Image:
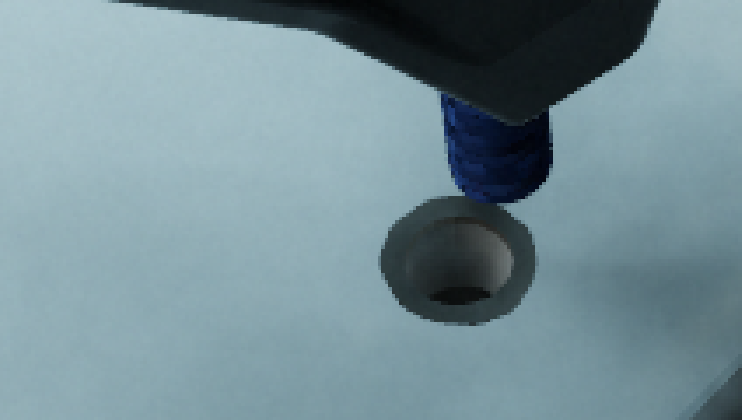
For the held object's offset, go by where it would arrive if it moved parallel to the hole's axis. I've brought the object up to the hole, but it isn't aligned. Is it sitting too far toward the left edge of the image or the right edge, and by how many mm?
The right edge, 4 mm
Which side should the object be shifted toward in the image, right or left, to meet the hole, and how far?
Left, 4 mm
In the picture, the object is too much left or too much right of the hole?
Too much right
